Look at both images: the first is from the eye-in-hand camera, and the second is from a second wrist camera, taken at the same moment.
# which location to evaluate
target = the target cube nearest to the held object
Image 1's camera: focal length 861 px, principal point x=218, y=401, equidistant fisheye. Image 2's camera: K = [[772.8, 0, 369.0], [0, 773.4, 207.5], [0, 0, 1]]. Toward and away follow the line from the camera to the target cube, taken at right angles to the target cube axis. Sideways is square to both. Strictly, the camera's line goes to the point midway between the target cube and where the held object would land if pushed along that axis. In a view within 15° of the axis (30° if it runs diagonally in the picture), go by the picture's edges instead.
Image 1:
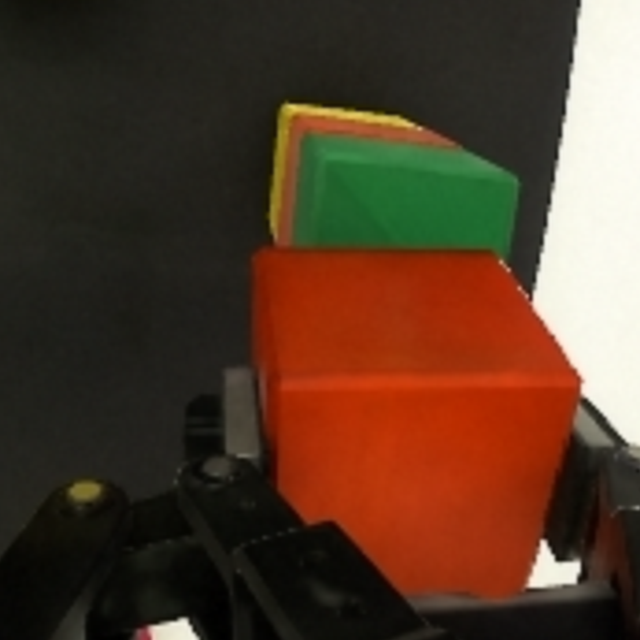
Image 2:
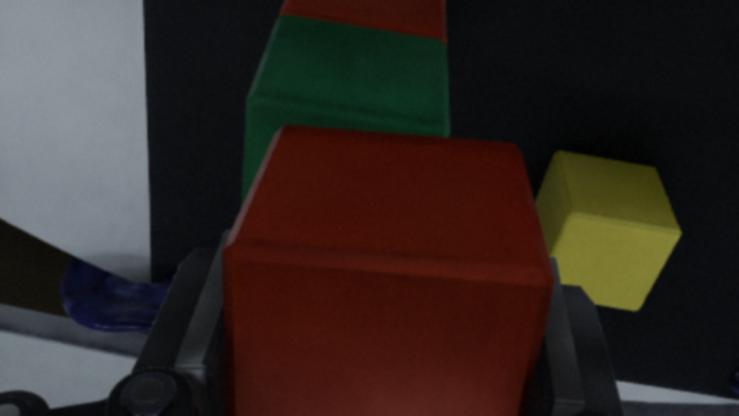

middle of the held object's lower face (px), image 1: x=370, y=354
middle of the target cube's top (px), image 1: x=411, y=266
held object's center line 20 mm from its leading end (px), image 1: x=385, y=407
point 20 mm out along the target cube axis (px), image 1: x=430, y=290
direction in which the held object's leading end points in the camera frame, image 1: [0.00, -0.55, 0.84]
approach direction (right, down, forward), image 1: [0.00, -0.41, 0.91]
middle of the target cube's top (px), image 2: x=336, y=195
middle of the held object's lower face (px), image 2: x=390, y=236
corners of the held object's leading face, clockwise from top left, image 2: x=278, y=122, x=520, y=141, x=487, y=336, x=277, y=318
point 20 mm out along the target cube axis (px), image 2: x=328, y=246
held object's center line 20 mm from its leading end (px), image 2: x=386, y=288
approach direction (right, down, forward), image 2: [0.07, -0.61, 0.79]
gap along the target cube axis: 28.5 mm
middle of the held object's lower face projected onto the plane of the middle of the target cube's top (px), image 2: x=395, y=163
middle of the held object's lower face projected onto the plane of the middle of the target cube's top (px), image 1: x=350, y=312

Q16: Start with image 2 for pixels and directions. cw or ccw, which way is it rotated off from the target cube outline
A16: ccw

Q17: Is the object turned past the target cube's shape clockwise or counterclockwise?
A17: counterclockwise

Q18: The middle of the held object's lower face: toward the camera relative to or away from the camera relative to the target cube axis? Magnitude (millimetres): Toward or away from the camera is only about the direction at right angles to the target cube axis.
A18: toward, 12.3 mm

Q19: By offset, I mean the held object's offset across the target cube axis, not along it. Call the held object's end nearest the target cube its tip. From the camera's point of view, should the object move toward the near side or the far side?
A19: Toward the far side.

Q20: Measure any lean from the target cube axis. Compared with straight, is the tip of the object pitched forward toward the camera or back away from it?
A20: The tip is pitched back away from the camera.

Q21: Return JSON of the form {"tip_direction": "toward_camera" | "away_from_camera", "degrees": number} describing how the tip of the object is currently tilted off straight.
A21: {"tip_direction": "away_from_camera", "degrees": 9}

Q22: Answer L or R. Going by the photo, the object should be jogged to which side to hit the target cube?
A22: L

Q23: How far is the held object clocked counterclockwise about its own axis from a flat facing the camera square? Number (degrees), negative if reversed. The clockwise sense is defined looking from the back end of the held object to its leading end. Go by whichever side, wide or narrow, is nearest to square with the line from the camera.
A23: -1
